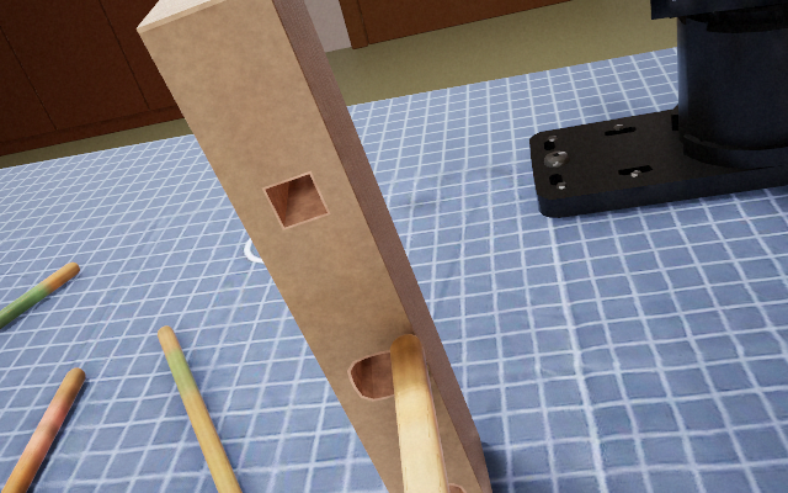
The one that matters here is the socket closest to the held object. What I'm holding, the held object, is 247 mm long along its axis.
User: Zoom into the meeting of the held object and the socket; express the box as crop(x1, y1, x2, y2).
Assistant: crop(280, 243, 530, 493)
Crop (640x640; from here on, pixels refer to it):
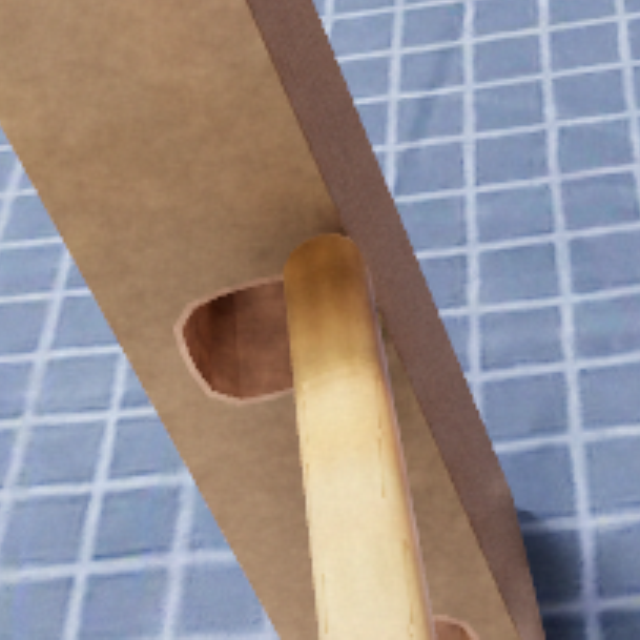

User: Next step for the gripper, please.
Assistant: Swing the held object's back end 9° farther from the camera, pivoting on its leading end. Move the held object 6.3 mm left and 10.2 mm farther from the camera. Then push it straight in.

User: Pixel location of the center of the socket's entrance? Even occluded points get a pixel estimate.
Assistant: (260, 341)

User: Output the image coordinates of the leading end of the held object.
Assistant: (325, 259)

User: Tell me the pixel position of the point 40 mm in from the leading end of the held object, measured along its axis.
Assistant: (371, 586)

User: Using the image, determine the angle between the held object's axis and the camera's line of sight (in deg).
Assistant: 32°

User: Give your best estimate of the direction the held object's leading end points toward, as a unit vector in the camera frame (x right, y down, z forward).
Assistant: [-0.06, -0.40, 0.91]

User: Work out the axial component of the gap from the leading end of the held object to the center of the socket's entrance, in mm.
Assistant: 1.9 mm

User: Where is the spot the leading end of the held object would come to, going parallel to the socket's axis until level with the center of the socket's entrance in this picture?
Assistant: (323, 245)
